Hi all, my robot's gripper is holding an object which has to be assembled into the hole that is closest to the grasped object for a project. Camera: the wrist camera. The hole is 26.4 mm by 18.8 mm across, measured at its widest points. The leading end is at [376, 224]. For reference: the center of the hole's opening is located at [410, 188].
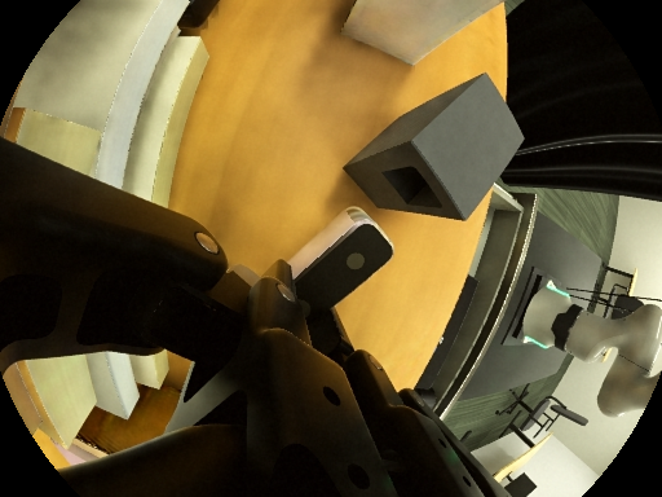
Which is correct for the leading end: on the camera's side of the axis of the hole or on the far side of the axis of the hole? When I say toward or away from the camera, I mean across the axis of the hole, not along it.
camera's side

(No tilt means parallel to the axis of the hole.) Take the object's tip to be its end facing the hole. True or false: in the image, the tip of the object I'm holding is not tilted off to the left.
True

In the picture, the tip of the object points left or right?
right

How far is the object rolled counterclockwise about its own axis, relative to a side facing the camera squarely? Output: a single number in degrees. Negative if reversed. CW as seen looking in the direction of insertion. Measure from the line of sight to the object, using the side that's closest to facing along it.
-20.5

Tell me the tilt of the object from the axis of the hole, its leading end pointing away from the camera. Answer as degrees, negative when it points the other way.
-10.6

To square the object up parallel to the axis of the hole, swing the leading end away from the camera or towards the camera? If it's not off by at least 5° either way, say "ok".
away

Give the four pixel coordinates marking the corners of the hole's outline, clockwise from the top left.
[380, 172], [414, 165], [444, 208], [407, 204]

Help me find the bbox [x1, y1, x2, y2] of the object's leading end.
[356, 203, 399, 250]

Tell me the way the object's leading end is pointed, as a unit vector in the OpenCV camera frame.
[0.73, -0.65, -0.18]

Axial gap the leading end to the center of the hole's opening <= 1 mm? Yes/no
no

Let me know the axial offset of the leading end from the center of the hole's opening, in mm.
20.2

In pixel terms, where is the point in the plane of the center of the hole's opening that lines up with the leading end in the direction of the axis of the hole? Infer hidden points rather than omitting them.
[412, 186]

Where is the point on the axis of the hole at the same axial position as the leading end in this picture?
[375, 224]
